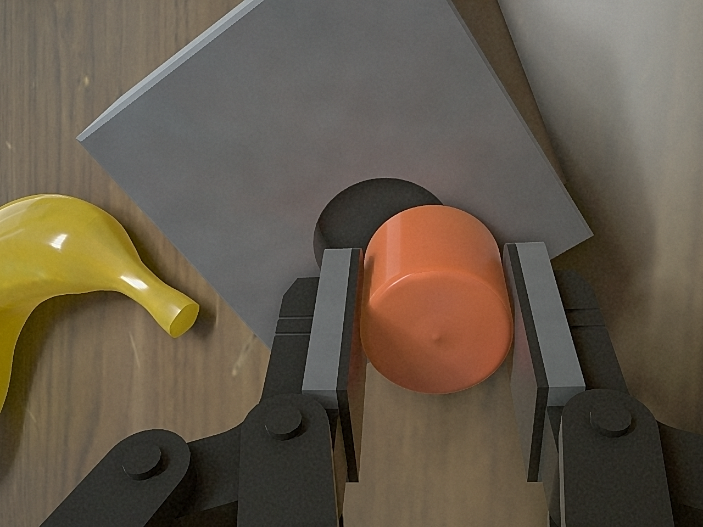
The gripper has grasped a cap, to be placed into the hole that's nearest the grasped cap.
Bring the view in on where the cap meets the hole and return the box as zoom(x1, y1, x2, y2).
zoom(270, 80, 630, 440)
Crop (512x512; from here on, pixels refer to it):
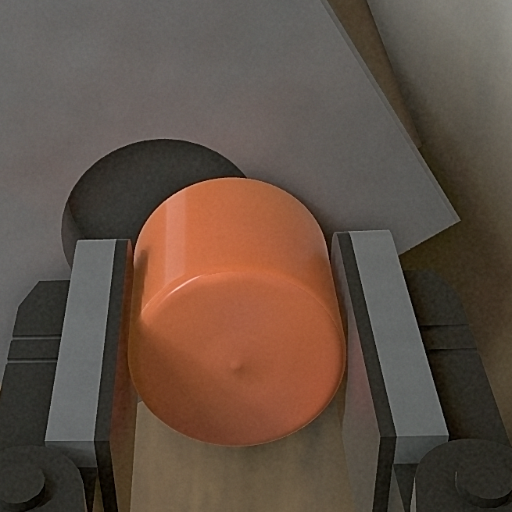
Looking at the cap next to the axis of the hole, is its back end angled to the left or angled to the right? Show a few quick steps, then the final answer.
Leading end at [229, 265]
20 mm back along its center line: [235, 342]
If it were straight, that would be at [244, 341]
The difference has a component of 9.4 px to the left
At about 8.12 px/mm, that's 9.4 / 8.12 = 1.2 mm
Its back end leans asin(1.2 / 20) = 3° that way, so its leading end points to the right
Answer: left
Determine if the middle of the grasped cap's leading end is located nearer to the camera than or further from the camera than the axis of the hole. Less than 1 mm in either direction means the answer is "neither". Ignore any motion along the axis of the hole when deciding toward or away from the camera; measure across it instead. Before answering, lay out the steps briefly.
Leading end at [229, 265], hole at [162, 233]
Gap along the axis ≈ 1.2 mm
Pushed straight in, it lands at [229, 260]
Its miss has a component of 35.6 px further from the camera
Scale that way ≈ 6.27 px/mm
Offset = 35.6 / 6.27 = 5.7 mm
Answer: further
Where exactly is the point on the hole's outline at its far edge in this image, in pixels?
[174, 319]
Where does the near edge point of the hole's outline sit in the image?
[148, 139]
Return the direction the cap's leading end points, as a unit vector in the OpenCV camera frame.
[0.07, -0.48, 0.88]
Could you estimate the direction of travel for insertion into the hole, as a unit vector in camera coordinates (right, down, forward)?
[0.01, -0.47, 0.88]
